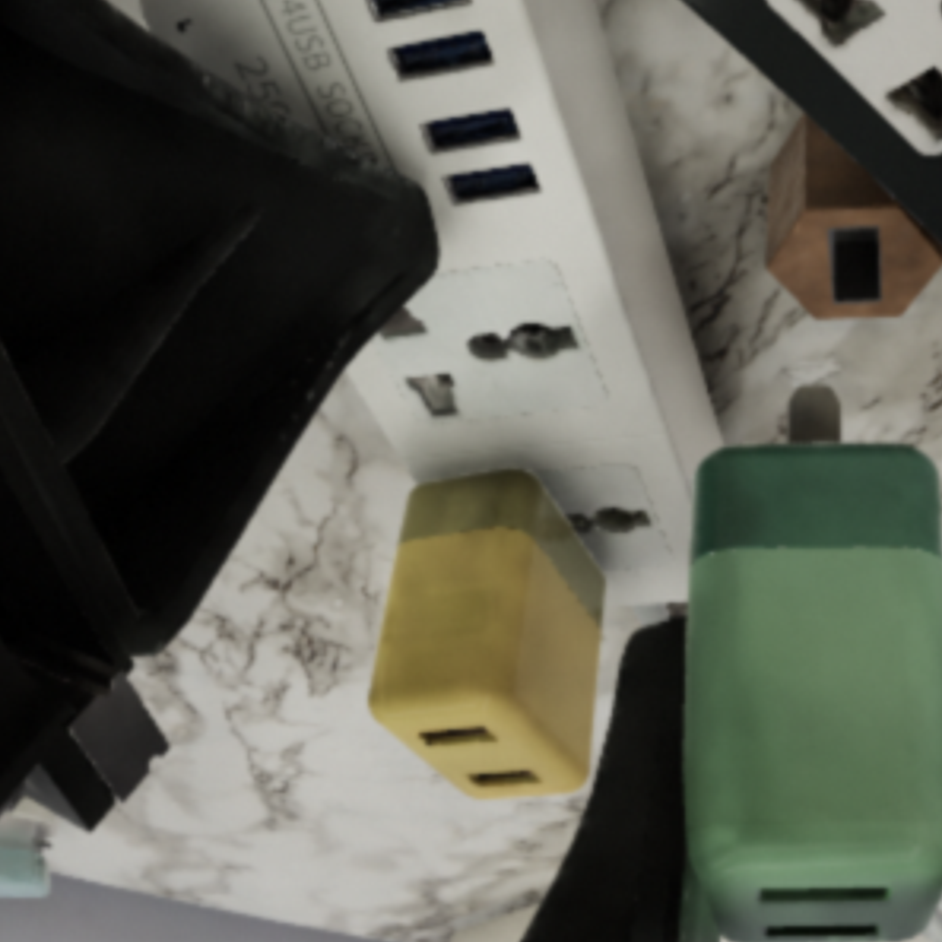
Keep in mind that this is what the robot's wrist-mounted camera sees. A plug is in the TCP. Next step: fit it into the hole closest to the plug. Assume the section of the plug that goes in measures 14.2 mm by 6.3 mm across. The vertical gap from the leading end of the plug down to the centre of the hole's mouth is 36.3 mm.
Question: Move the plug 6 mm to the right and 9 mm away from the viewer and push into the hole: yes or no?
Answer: No. Swing the plug's rear end 4° toward the viewer, pivoting on its leading end. Roll it 4° anticlockwise, as seen from its rear end. Then make that move, and push it straight in.
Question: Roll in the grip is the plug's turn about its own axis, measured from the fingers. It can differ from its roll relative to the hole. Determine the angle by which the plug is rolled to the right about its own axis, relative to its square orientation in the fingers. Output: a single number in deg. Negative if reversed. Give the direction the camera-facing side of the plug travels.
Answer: 1
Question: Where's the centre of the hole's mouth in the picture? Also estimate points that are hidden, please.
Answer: (855, 266)
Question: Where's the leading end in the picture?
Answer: (813, 417)
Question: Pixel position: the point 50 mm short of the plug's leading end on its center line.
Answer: (820, 804)
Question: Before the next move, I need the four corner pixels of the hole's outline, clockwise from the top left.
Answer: (829, 230), (877, 228), (880, 299), (834, 301)
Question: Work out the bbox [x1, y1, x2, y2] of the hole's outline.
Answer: [829, 228, 880, 301]
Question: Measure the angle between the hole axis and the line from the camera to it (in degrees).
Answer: 44°
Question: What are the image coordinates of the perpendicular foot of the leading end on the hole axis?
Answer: (859, 460)
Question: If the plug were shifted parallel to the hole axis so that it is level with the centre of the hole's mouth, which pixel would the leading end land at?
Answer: (815, 221)
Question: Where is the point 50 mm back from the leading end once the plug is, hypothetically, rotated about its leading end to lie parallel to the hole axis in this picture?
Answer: (812, 793)
